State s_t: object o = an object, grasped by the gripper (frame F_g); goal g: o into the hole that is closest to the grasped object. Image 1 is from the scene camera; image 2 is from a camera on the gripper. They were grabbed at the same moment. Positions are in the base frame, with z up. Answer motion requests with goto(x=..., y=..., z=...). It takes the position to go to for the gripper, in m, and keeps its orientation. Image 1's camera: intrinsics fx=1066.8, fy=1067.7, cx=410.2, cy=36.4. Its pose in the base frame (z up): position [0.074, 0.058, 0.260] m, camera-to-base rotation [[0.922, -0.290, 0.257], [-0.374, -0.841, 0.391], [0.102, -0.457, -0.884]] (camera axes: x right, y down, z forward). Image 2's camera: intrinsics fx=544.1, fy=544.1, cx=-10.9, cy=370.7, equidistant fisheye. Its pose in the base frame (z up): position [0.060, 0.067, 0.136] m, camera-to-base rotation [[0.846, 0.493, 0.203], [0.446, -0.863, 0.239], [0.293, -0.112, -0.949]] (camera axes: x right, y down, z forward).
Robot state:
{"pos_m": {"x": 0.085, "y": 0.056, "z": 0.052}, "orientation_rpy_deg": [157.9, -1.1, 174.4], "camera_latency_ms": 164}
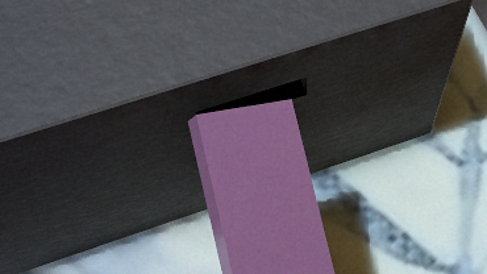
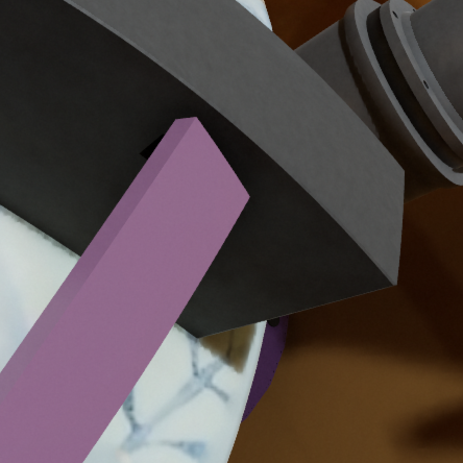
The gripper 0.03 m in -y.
goto(x=0.085, y=0.026, z=0.052)
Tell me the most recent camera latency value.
164 ms
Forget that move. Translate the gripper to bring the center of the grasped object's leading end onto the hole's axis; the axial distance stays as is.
goto(x=0.089, y=0.056, z=0.038)
